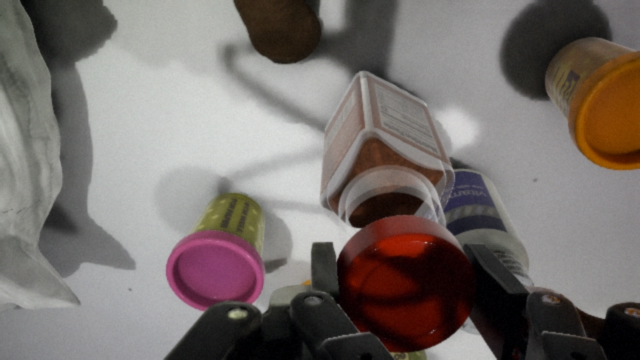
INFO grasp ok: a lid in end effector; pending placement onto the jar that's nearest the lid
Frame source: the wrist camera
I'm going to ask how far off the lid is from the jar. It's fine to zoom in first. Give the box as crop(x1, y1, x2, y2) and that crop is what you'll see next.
crop(280, 130, 510, 360)
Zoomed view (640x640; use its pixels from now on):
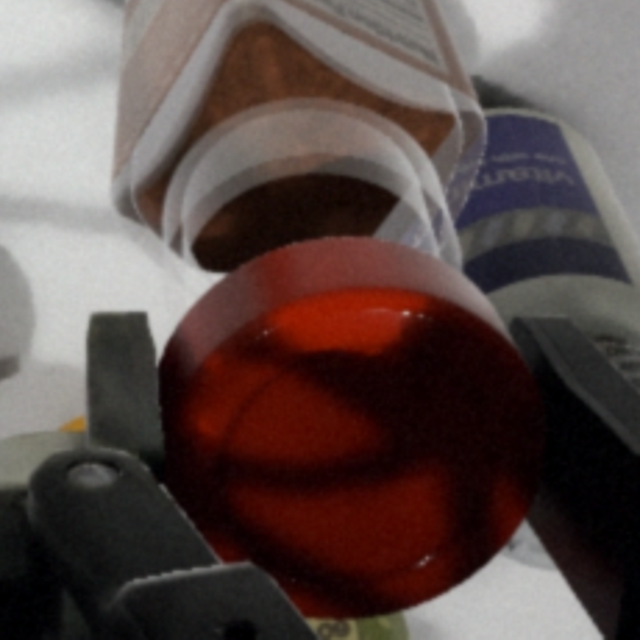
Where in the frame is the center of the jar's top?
(311, 284)
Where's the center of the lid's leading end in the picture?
(332, 401)
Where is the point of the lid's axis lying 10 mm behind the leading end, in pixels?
(349, 448)
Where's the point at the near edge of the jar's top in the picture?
(292, 156)
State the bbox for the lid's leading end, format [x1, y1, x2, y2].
[151, 236, 514, 551]
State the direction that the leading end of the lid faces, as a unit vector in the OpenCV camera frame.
[-0.04, -0.36, 0.93]
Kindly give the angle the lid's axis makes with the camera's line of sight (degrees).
34 degrees
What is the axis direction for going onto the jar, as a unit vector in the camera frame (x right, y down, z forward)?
[0.04, -0.49, 0.87]
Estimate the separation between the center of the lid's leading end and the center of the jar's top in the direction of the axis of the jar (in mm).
14.5 mm
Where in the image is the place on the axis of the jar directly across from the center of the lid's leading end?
(322, 356)
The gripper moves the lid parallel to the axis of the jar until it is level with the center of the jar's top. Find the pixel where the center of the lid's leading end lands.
(321, 327)
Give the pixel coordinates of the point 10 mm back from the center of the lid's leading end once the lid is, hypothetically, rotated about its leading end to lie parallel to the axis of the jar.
(341, 458)
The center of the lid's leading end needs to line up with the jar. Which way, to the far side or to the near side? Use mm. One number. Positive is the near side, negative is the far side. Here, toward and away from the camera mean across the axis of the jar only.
7.0
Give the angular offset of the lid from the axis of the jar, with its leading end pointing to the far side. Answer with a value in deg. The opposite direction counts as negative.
8
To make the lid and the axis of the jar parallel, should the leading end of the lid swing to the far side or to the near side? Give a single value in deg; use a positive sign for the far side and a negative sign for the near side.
-8
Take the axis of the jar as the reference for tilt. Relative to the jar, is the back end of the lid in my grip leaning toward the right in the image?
Yes
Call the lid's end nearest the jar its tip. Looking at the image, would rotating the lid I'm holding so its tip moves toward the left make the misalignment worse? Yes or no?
Yes
